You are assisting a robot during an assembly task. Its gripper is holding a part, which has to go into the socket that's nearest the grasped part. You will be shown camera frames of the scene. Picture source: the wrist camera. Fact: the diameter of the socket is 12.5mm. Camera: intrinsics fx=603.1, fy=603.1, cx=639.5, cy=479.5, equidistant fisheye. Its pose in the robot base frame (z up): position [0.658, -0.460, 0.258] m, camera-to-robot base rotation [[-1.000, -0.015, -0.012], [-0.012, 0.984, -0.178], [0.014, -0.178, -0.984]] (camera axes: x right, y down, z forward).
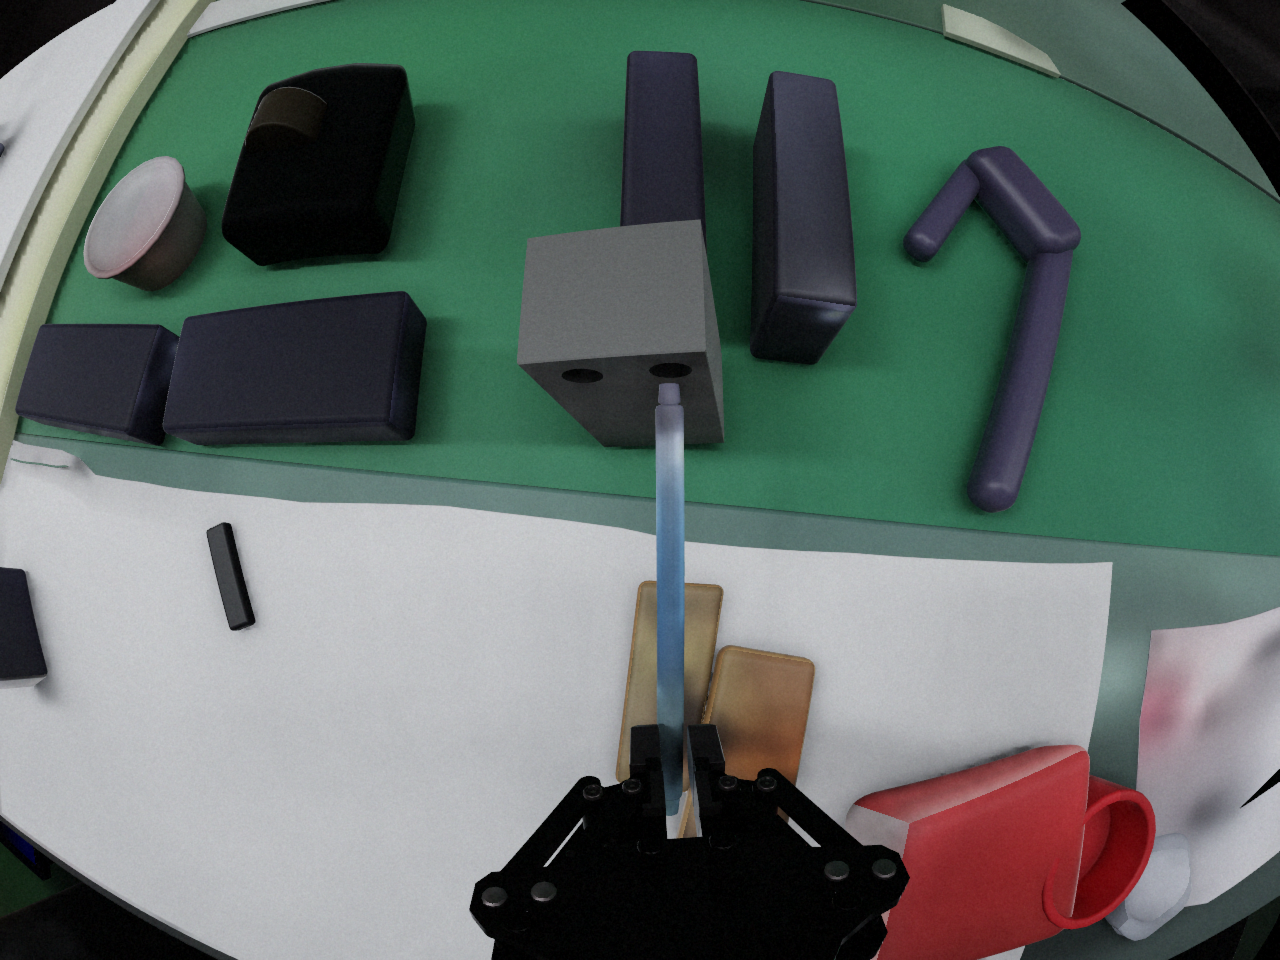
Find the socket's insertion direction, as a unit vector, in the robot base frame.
[0.01, -1.00, 0.00]

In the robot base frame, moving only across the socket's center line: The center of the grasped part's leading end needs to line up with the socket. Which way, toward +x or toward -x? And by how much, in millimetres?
0.5 mm -x

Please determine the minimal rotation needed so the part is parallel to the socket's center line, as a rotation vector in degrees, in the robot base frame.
[10, 0, -1]

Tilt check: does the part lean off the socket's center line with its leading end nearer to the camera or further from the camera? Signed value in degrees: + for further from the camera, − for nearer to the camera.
-10

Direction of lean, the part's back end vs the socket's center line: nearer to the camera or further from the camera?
Further

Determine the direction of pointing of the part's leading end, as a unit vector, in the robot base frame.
[0.02, -0.98, 0.18]

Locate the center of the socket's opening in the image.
(670, 370)

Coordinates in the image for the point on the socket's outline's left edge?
(649, 370)

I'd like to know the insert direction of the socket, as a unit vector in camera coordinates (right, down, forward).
[0.01, -0.98, 0.18]

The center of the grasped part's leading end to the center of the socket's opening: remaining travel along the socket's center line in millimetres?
4.3 mm

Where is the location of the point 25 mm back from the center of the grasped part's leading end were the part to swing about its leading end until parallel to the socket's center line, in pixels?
(669, 470)
